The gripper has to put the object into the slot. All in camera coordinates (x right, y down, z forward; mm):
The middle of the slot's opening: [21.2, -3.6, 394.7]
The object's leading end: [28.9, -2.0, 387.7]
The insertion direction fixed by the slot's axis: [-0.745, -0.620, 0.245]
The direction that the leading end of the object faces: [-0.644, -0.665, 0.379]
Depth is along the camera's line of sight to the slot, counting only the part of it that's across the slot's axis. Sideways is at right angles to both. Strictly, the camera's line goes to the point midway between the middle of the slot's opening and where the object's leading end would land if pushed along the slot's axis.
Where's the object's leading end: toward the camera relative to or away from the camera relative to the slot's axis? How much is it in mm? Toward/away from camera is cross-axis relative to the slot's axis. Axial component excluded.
4.9 mm toward
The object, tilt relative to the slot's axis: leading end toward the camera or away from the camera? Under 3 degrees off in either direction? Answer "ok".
away
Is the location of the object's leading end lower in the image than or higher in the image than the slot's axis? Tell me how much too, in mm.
3.9 mm higher
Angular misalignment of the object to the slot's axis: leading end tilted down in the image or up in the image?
up
